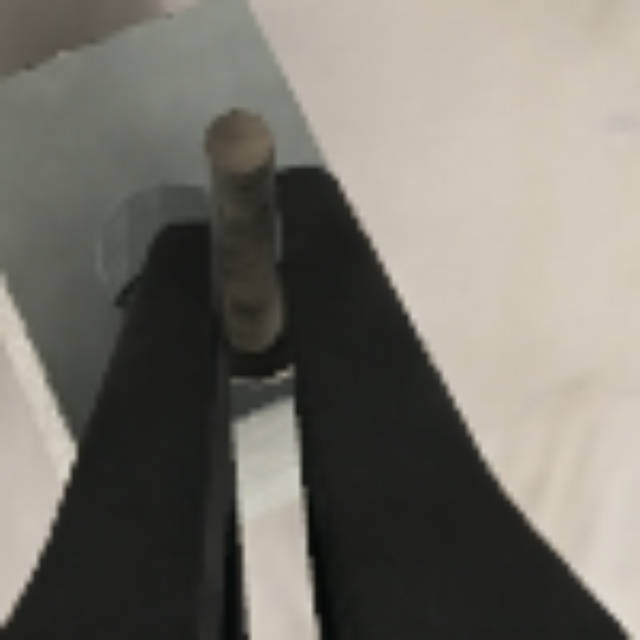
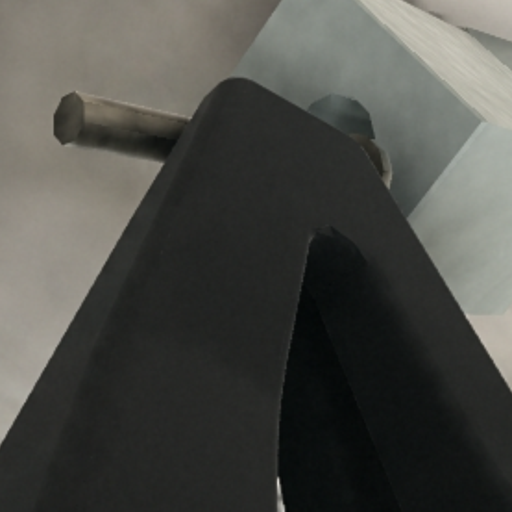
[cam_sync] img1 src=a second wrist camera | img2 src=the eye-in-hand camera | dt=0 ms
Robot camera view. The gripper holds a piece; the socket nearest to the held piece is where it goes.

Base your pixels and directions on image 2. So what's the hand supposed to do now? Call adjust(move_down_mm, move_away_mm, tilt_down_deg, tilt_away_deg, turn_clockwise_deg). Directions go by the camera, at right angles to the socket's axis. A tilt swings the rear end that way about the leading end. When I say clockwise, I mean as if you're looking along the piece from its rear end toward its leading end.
adjust(-2.4, 8.4, 0, -4, 0)
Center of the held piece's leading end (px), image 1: (252, 337)
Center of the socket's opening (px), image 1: (173, 255)
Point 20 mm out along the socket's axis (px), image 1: (174, 150)
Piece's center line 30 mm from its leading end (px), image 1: (239, 159)
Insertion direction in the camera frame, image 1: [0.02, 0.40, 0.92]
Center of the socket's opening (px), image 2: (331, 144)
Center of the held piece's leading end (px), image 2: (367, 177)
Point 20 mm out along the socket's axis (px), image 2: (190, 109)
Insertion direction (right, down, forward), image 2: [0.56, 0.16, 0.81]
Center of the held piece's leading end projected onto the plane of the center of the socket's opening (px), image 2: (392, 182)
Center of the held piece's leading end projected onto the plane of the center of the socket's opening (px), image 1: (250, 354)

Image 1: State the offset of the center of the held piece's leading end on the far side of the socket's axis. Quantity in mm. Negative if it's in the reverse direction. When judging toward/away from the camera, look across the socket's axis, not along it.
-6.7
